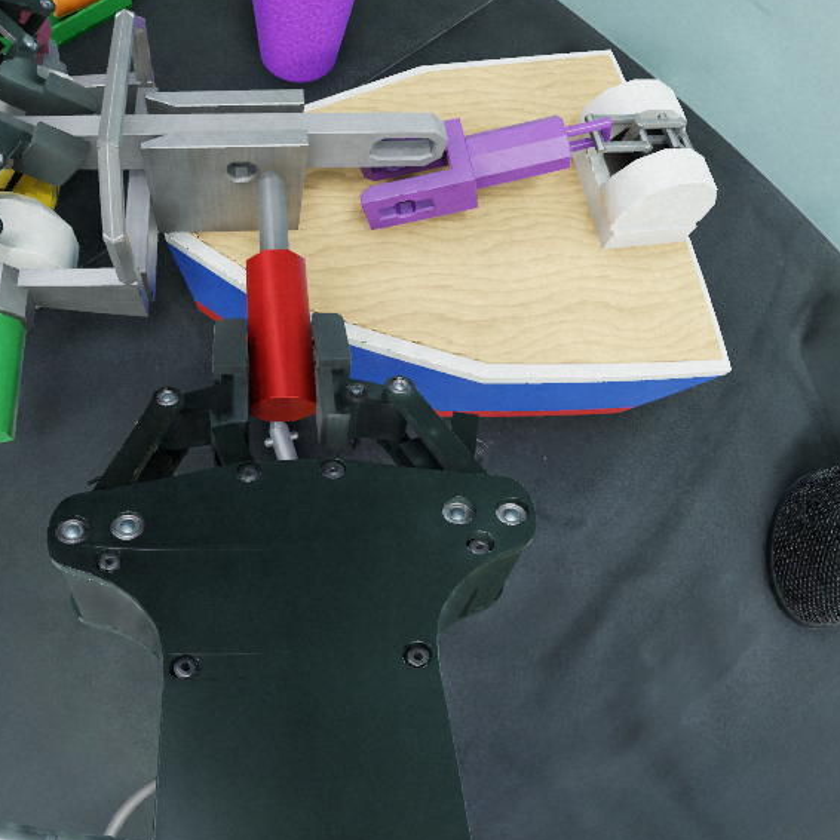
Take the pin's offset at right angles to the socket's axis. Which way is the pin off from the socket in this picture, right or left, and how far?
Right, 8.6 mm

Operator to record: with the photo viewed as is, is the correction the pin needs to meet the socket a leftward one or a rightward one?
Leftward

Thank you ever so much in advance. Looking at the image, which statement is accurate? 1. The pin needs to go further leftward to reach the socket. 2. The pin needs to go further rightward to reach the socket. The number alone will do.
1

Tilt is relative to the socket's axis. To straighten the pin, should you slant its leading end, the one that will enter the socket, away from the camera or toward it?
toward

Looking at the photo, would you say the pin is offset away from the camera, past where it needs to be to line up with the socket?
No

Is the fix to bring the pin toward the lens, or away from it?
Away from the lens, 2.5 mm.

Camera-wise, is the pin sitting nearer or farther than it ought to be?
nearer
